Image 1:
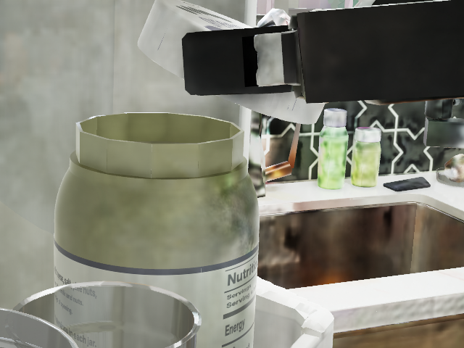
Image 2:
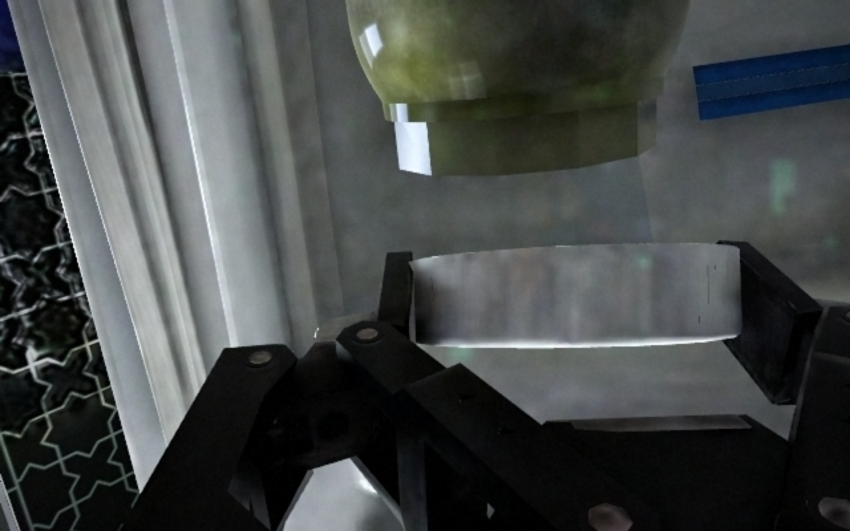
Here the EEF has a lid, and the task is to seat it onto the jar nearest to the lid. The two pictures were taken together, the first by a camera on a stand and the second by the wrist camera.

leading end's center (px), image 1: (228, 81)
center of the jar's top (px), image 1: (159, 126)
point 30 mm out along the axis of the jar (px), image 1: (161, 52)
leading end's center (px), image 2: (564, 257)
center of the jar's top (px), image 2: (522, 153)
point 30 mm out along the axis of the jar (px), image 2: (528, 258)
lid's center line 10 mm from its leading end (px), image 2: (566, 299)
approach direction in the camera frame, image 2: [-0.10, -0.95, -0.30]
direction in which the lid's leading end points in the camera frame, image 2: [-0.03, -1.00, 0.06]
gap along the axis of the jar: 21.2 mm
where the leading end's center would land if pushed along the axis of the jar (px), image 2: (561, 169)
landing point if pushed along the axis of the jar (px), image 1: (226, 134)
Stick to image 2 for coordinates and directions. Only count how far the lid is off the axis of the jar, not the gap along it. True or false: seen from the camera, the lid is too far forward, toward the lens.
True
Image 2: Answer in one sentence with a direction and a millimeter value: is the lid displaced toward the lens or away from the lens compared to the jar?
It is displaced 28.8 mm toward the lens.
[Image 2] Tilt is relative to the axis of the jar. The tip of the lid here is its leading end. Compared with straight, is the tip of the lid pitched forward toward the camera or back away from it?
The tip is pitched back away from the camera.
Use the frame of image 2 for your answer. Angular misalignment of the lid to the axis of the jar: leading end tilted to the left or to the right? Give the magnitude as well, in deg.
0°
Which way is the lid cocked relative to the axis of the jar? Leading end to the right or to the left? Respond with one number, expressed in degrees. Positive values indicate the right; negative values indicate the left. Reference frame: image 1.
-21
